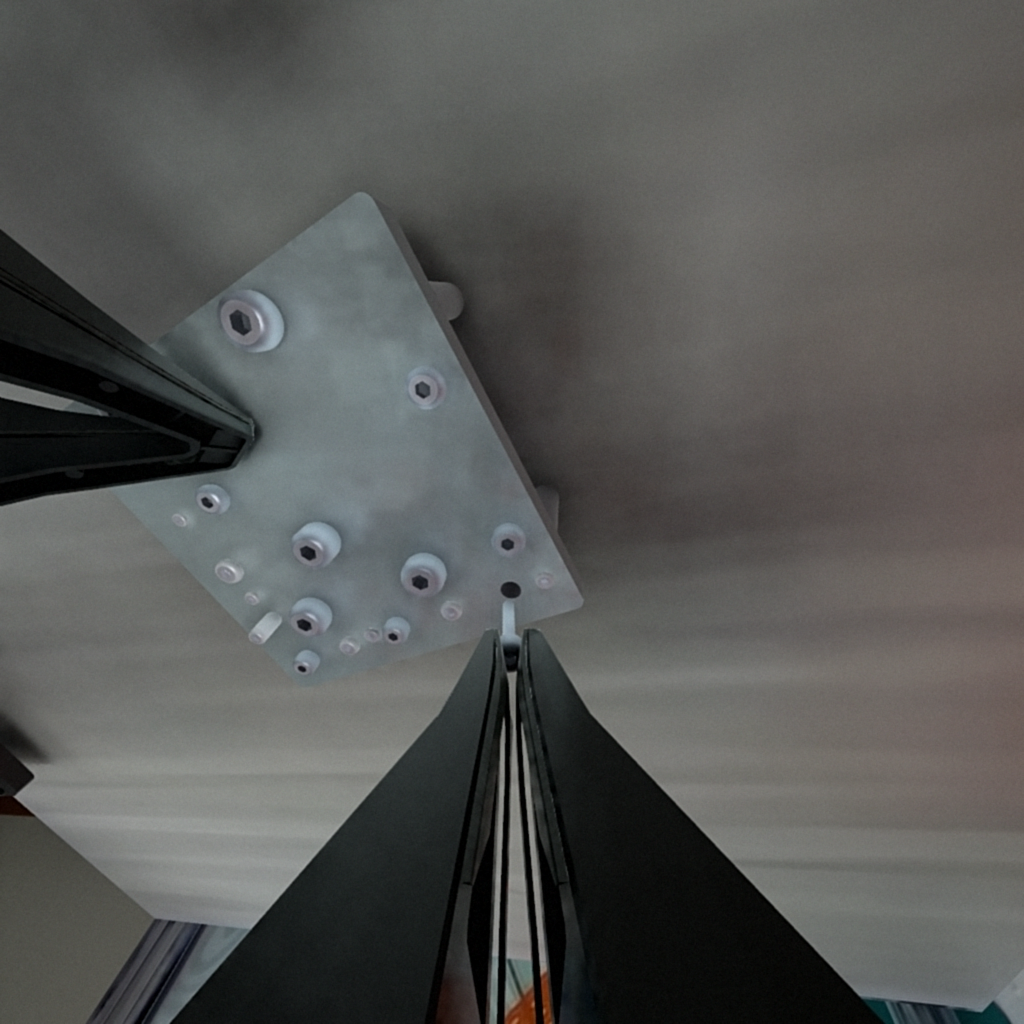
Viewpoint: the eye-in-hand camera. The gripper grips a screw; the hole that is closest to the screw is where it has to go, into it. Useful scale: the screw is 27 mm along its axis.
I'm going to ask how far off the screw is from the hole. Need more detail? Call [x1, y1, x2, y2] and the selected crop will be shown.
[440, 540, 610, 710]
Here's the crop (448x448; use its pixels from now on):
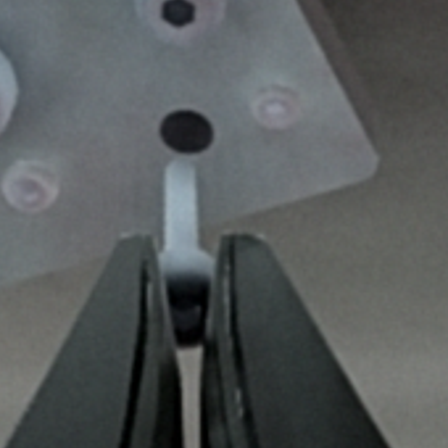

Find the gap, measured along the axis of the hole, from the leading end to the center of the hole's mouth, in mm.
3 mm

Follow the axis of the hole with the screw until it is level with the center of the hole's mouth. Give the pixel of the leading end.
(183, 151)

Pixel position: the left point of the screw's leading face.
(165, 167)

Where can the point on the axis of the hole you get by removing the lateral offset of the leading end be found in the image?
(183, 150)

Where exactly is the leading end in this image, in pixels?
(179, 169)

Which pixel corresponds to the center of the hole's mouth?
(186, 132)

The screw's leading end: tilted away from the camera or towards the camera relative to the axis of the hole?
away

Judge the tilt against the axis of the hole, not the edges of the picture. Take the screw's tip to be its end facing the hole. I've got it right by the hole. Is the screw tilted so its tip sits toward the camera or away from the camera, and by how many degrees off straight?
Tip away from the camera, 14°

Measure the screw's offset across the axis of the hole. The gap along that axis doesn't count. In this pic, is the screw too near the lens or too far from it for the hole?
Too far

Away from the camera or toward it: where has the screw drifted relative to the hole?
Away from it

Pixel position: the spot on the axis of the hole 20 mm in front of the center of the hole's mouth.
(161, 261)
